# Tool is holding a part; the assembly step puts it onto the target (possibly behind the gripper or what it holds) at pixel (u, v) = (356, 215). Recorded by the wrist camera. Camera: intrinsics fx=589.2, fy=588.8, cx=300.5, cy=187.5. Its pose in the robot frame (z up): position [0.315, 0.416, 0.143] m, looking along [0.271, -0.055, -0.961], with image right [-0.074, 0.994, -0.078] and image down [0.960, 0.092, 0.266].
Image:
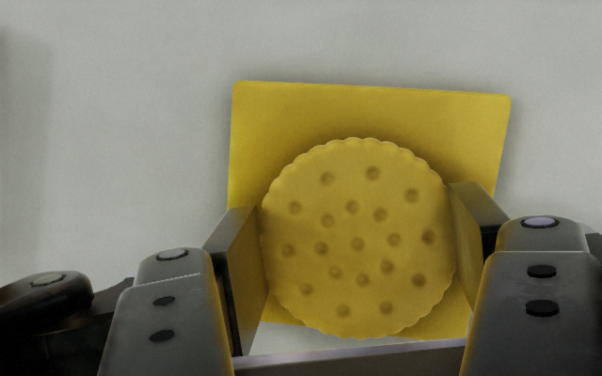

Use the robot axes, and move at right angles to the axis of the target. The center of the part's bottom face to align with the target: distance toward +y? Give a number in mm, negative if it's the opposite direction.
-0.3
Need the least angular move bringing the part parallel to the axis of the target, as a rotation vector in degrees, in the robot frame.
[-1, 3, 0]
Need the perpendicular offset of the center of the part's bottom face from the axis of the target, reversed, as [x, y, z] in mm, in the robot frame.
[-3.0, -0.3, 0.0]
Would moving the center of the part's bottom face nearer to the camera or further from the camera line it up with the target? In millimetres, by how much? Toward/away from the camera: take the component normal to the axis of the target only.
nearer, 3.0 mm
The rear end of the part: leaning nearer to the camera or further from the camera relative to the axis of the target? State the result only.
nearer
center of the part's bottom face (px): (357,238)
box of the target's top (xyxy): [221, 72, 513, 346]
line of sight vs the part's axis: 17 degrees
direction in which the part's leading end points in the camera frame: [0.08, -0.21, 0.97]
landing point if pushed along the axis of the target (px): (356,227)
